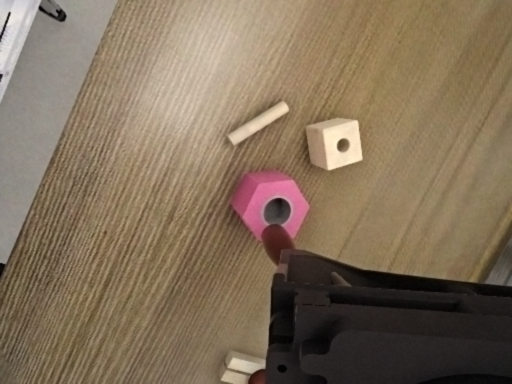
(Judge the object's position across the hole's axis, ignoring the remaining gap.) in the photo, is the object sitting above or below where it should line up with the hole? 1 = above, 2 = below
2
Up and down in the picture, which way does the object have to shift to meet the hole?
Up
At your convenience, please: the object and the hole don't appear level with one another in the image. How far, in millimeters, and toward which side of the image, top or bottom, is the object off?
Toward the bottom, 12 mm
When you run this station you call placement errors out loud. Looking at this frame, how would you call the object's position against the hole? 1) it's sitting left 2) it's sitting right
1
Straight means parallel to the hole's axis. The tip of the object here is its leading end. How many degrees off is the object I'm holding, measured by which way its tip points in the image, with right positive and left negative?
10°
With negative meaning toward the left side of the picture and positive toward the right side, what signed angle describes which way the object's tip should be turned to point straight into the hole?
-10°
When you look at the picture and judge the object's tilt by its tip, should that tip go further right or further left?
The tip should go further left.
